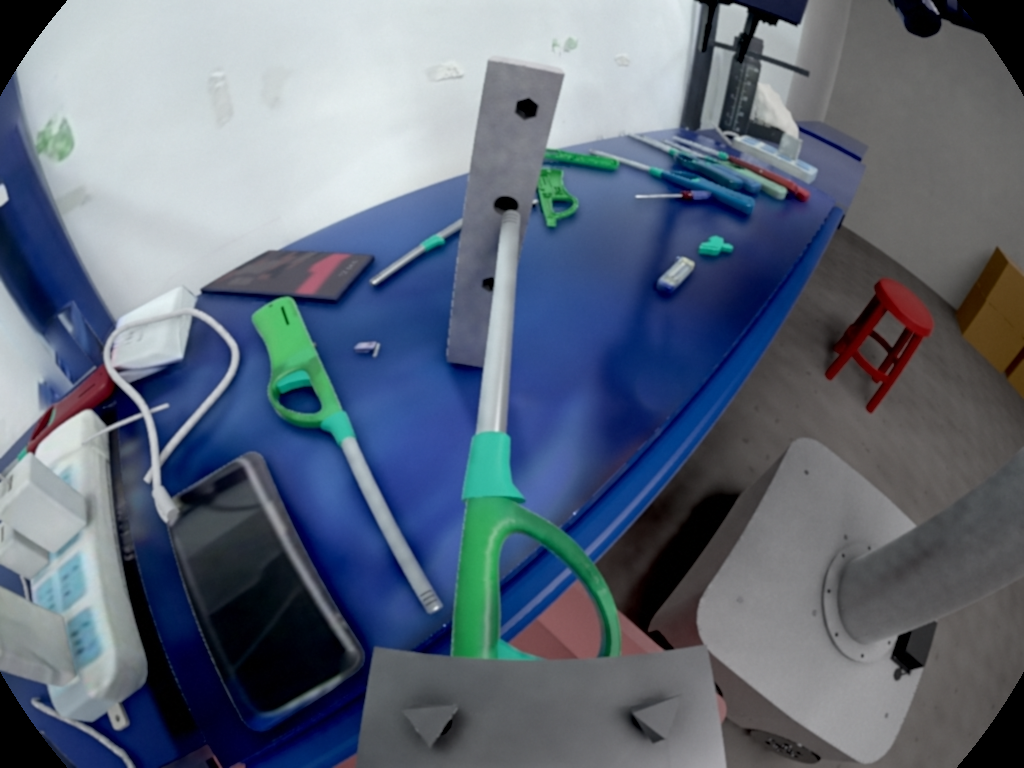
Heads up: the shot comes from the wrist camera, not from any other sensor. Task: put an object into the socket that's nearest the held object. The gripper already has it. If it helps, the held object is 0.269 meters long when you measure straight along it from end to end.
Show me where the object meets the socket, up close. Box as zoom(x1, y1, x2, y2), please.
zoom(450, 170, 550, 270)
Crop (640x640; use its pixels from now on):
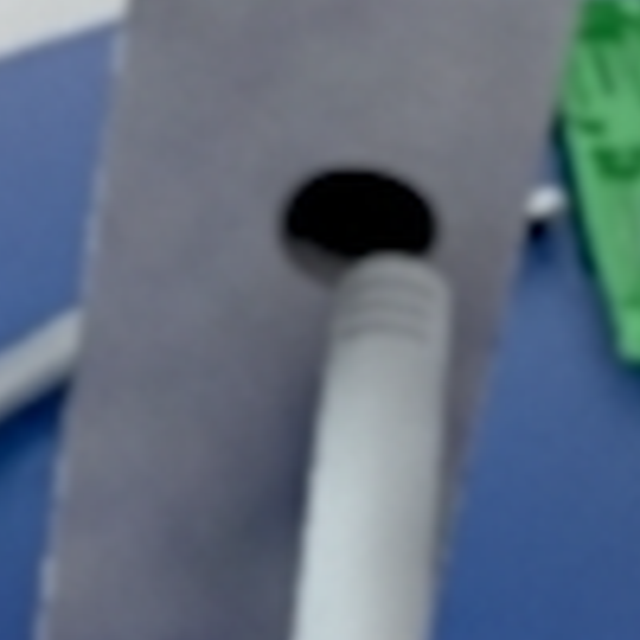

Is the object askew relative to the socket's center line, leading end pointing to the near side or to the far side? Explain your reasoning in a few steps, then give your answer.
If it were straight, the object would be seen about 26° from end-on
It's seen about 36° from end-on
Its tail end leans 36 - 26 = 10° to the far side, so its leading end points to the near side
Answer: Near side

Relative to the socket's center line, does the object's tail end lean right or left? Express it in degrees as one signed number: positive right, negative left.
2

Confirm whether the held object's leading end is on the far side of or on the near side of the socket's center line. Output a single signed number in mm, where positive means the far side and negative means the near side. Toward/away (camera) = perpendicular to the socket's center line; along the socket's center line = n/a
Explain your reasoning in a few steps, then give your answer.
Leading end at (395, 287), socket at (358, 227)
Gap along the axis ≈ 6.1 mm
Pushed straight in, it lands at (398, 252)
Its miss has a component of 19.8 px to the far side
Scale that way ≈ 11.98 px/mm
Offset = 19.8 / 11.98 = 1.7 mm
Answer: 1.7

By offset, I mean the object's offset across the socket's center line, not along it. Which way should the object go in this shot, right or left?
It should go left.
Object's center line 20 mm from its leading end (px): (386, 460)
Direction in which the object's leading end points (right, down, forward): [0.03, -0.86, 0.51]
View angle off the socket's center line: 25 deg
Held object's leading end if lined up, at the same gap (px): (353, 262)
